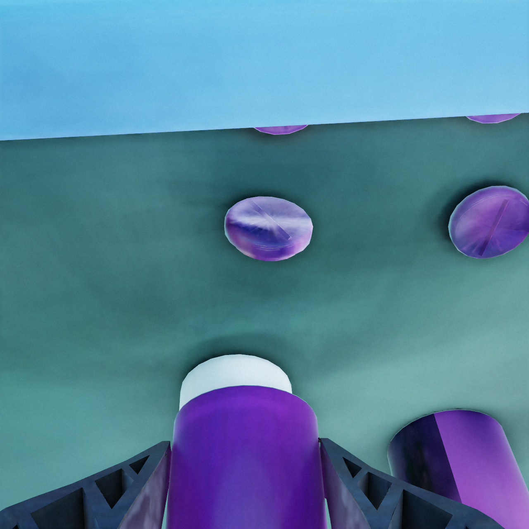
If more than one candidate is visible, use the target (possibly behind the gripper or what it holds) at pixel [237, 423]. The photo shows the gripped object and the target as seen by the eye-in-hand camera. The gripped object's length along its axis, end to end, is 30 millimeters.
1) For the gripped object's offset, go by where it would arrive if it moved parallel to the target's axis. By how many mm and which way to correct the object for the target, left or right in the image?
2 mm left
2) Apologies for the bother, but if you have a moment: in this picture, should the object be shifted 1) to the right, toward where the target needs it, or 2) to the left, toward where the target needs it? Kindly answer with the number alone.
2
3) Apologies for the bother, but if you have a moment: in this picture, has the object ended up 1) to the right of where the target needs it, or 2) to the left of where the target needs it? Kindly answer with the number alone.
1
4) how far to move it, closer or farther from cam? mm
farther, 3 mm
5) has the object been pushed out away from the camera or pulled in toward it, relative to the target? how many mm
pulled in toward the camera, 3 mm
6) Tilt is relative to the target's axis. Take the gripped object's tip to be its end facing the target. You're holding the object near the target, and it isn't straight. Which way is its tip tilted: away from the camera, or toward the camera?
toward
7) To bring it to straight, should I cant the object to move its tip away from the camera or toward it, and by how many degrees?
Tip away from the camera, 6°
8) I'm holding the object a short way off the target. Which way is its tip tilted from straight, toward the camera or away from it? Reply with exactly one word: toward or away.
toward
